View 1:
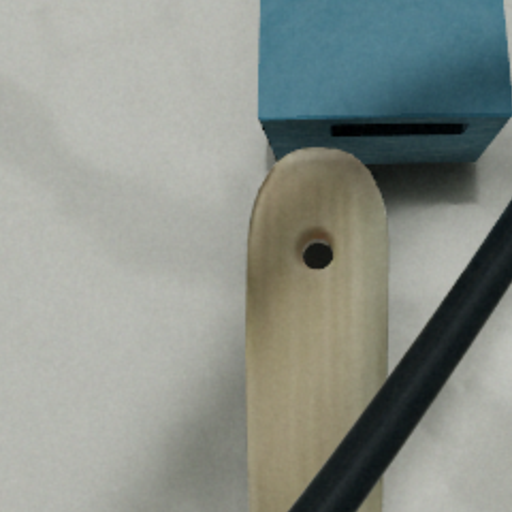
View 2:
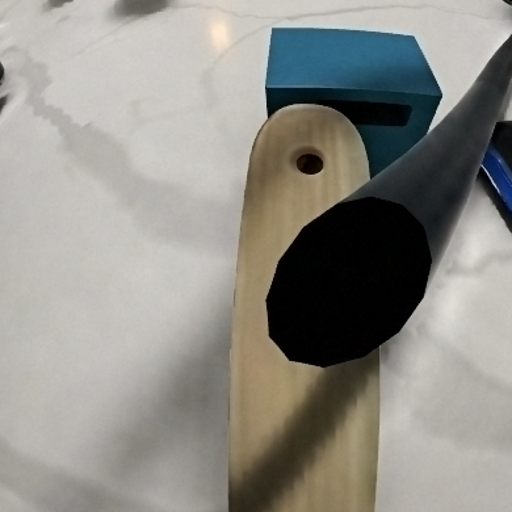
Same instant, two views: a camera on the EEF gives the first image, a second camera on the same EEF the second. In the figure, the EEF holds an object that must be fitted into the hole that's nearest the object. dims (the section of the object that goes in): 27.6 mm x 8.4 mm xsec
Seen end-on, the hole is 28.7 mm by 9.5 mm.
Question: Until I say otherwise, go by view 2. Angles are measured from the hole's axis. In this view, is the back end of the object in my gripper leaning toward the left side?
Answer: Yes
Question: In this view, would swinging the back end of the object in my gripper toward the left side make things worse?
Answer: Yes
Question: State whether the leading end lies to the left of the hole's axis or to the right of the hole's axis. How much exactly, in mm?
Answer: Left, 14.9 mm
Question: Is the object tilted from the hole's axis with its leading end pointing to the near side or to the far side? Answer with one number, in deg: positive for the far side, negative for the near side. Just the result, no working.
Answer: 0
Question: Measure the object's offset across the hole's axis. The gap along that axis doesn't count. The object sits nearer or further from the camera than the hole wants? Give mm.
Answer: Nearer, 7.3 mm.
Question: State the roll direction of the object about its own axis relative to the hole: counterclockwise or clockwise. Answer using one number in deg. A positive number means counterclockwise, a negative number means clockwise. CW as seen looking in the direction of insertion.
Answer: -2
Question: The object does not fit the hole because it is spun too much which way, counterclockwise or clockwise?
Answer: clockwise
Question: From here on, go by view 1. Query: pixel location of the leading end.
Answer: (321, 150)
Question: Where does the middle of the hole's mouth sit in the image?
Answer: (398, 129)
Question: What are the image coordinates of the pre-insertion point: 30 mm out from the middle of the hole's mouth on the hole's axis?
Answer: (403, 273)
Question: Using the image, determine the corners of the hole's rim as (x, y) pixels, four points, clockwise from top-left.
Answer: (329, 124), (470, 122), (462, 134), (330, 136)
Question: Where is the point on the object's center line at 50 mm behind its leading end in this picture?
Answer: (312, 402)
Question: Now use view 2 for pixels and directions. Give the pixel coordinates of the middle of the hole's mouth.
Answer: (363, 113)
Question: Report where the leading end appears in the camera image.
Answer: (310, 112)
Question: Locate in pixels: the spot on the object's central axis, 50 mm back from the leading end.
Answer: (303, 298)
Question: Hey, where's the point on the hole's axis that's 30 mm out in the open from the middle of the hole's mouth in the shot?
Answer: (379, 198)
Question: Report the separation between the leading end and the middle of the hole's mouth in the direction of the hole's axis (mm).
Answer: 5.1 mm
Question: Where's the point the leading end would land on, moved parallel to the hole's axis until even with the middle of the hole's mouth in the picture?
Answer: (310, 100)
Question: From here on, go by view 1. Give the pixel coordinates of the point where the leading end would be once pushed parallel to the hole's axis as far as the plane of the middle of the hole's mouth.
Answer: (321, 125)
